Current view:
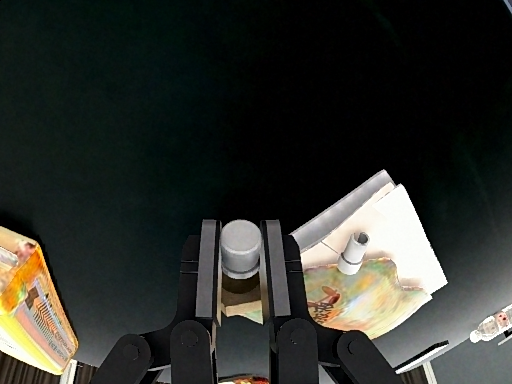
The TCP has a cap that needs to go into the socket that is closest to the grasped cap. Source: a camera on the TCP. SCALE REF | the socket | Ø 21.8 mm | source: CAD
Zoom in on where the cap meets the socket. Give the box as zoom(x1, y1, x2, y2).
zoom(190, 210, 290, 310)
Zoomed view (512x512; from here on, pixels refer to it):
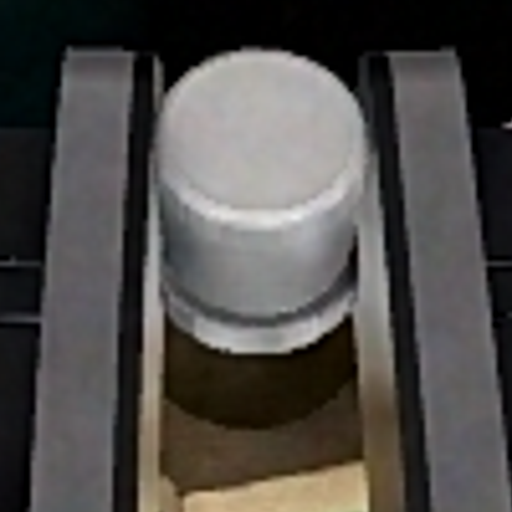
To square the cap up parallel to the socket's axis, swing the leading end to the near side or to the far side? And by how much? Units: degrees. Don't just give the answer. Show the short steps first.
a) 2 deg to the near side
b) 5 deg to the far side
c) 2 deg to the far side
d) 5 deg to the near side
If it were straight, the cap would be seen about 22° from end-on
It's seen about 27° from end-on
Its rear end leans 27 - 22 = 5° to the far side, so its leading end points to the near side
Answer: b
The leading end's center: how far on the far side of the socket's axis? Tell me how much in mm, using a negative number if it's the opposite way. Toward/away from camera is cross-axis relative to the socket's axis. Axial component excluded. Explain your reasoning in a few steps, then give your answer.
Leading end at (255, 254), socket at (248, 314)
Gap along the axis ≈ 14.2 mm
Pushed straight in, it lands at (252, 310)
Its miss has a component of 3.9 px to the far side
Scale that way ≈ 10.23 px/mm
Offset = 3.9 / 10.23 = 0.4 mm
Answer: +0.4
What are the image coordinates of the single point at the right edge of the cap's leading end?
(368, 260)
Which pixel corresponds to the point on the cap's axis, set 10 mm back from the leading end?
(258, 194)
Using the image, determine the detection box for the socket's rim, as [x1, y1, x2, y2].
[128, 205, 368, 429]
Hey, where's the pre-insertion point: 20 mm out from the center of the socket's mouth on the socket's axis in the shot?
(253, 231)
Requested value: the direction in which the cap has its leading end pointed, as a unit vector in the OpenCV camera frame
[-0.07, 0.67, 0.74]
